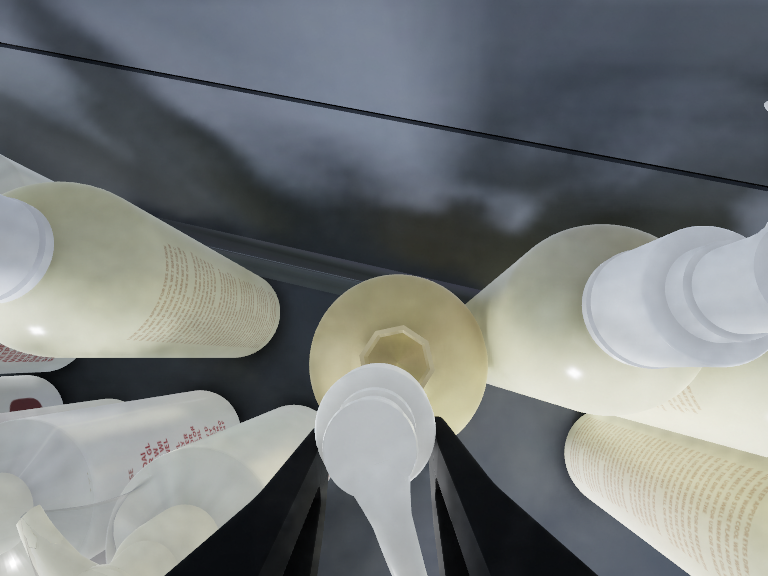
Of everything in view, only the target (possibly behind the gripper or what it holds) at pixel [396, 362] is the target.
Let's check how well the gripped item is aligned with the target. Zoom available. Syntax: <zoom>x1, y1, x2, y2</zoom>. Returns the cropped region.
<zoom>210, 210, 540, 540</zoom>
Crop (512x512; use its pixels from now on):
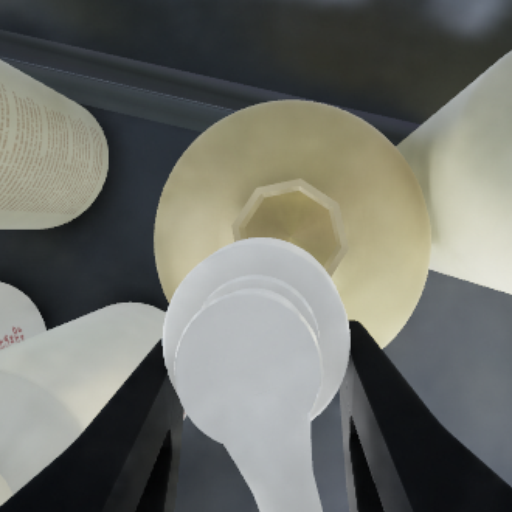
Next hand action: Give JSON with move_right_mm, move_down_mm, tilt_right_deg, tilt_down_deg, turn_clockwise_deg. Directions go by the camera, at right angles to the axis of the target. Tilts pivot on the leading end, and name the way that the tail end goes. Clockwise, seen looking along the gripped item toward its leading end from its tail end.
{"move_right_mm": 5.0, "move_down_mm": -14.6, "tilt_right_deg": -1, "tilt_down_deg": -1, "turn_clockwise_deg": 0}
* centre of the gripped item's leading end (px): (261, 319)
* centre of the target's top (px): (289, 237)
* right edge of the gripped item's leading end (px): (342, 319)
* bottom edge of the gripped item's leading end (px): (261, 404)
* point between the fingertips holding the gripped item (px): (261, 353)
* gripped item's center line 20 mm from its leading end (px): (255, 339)
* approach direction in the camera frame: [0.05, 0.17, 0.98]
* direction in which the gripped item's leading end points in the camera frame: [0.03, 0.16, 0.99]
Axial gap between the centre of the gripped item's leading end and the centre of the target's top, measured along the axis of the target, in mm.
Hard to tell from nearly end-on: roughly 7 to 21 mm. A side view would settle it.
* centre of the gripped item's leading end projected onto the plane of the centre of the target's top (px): (264, 311)
